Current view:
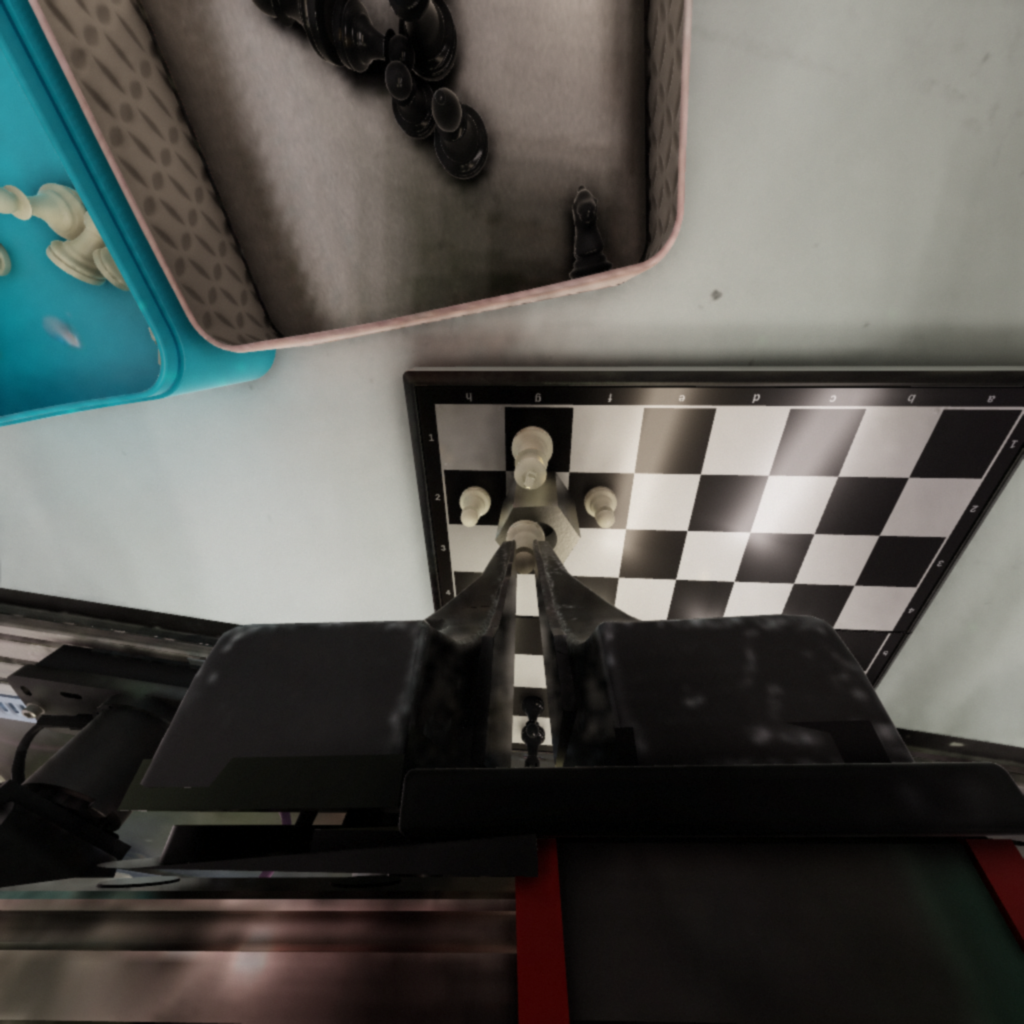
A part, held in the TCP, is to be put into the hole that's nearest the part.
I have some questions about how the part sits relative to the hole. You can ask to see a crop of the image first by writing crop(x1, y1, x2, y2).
crop(460, 480, 580, 600)
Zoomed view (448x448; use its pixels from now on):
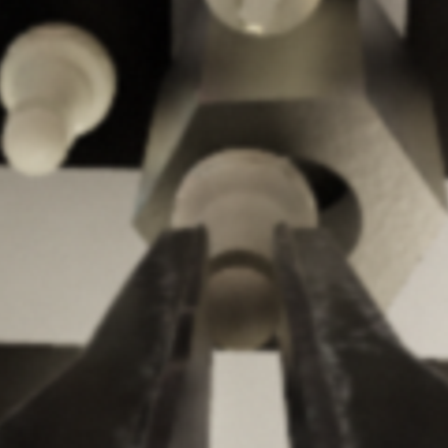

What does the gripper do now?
Move the part 5 mm right and 3 mm away from the camera. Then slide it straight in.
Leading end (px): x=245, y=209
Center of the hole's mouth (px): x=289, y=221
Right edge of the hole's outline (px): x=362, y=225
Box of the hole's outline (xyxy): [216, 157, 362, 282]
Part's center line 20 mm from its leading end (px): x=238, y=308
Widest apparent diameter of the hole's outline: 147 px
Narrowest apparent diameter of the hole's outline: 125 px
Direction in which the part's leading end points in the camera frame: [0.07, -0.44, 0.90]
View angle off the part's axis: 30 deg
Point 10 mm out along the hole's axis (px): x=288, y=269
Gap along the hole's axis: 3 mm
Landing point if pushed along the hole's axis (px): x=246, y=197
